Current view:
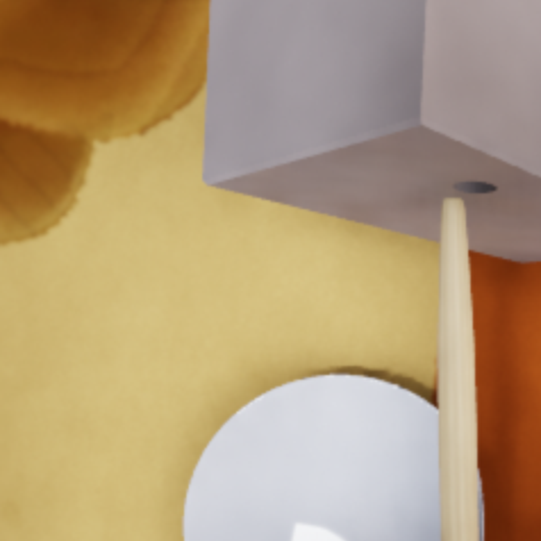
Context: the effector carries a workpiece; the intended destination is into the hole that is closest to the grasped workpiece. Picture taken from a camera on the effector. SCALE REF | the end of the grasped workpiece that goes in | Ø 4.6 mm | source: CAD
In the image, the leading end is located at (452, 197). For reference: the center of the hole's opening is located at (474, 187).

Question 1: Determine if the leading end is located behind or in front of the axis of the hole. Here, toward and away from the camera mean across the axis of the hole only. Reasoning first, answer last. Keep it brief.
Leading end at (452, 197), hole at (474, 187)
Gap along the axis ≈ 0.8 mm
Pushed straight in, it lands at (453, 191)
Its miss has a component of 4.7 px away from the viewer
Scale that way ≈ 2.22 px/mm
Offset = 4.7 / 2.22 = 2.1 mm
Answer: behind

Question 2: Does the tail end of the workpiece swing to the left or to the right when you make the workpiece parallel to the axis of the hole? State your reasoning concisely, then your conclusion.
Leading end at (452, 197)
30 mm back along its center line: (458, 430)
If it were straight, that would be at (440, 446)
The difference has a component of 16.3 px to the right
At about 7.89 px/mm, that's 16.3 / 7.89 = 2.1 mm
Its tail end leans asin(2.1 / 30) = 4° that way, so its leading end points to the left
Answer: left

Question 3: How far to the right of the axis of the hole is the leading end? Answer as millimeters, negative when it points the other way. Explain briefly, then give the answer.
Leading end at (452, 197), hole at (474, 187)
Gap along the axis ≈ 0.8 mm
Pushed straight in, it lands at (453, 191)
Its miss has a component of 21.5 px to the left
Scale that way ≈ 8.43 px/mm
Offset = 21.5 / 8.43 = 2.6 mm
Answer: -2.6

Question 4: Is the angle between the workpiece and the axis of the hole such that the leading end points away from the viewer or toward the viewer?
toward
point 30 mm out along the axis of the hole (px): (462, 443)
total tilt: 16 deg
